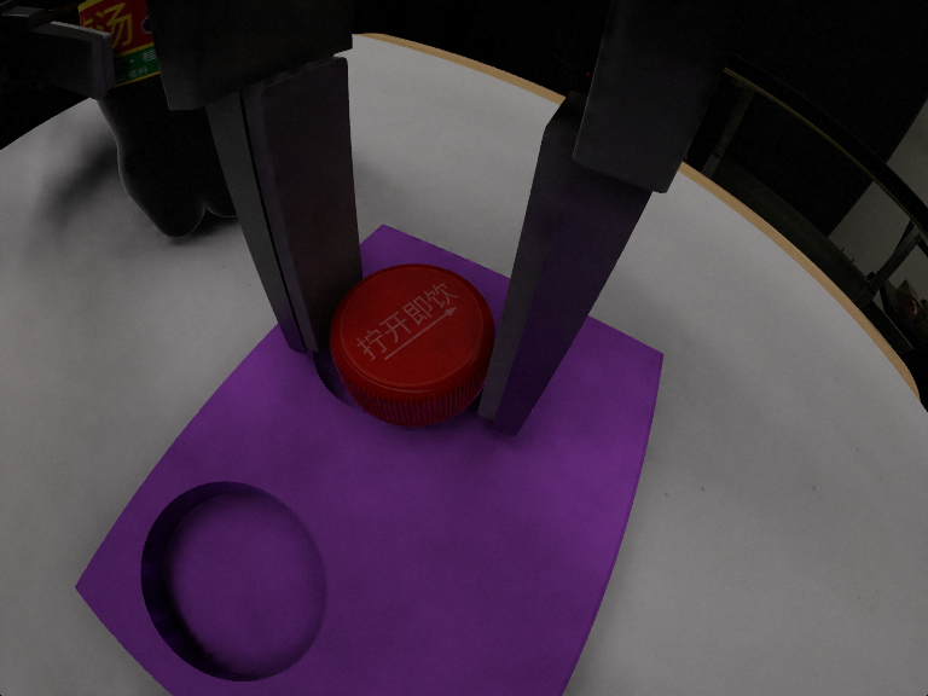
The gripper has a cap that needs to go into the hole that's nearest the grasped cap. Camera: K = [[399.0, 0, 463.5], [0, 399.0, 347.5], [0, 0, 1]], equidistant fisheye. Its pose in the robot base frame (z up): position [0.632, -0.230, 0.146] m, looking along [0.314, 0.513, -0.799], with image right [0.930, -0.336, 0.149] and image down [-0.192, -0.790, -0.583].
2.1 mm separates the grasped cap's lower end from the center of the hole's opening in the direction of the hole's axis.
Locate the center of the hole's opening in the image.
(396, 341)
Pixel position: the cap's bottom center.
(414, 357)
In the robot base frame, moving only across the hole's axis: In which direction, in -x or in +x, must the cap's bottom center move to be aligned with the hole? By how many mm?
-x, 2.2 mm
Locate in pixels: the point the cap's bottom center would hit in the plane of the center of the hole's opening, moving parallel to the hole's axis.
(414, 362)
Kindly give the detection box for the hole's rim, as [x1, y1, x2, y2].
[313, 281, 478, 417]
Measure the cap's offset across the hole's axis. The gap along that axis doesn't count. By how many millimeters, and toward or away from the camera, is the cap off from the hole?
5.2 mm toward the camera.
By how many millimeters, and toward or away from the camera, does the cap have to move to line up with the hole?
5.2 mm away from the camera.
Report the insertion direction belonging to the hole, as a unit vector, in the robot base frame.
[0.00, 0.00, -1.00]
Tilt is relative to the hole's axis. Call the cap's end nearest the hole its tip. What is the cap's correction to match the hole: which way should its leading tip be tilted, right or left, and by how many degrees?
Left, 6 degrees
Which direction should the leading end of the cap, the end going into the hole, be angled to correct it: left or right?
left
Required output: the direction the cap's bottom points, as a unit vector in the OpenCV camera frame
[-0.05, 0.51, 0.86]
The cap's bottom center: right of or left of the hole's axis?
Right
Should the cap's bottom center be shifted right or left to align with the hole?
Left
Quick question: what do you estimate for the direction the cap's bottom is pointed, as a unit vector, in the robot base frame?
[0.12, 0.05, -0.99]
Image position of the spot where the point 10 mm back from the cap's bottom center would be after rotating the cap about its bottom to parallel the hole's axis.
(417, 325)
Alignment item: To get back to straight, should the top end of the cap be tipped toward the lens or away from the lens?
The top end should be tipped 5° away from the lens.
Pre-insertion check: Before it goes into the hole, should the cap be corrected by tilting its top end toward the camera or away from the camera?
Its top end should be tilted 5° away from the camera.
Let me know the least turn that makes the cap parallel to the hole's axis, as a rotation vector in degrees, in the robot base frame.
[-3, 7, 0]
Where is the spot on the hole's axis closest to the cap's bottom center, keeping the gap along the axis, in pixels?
(396, 335)
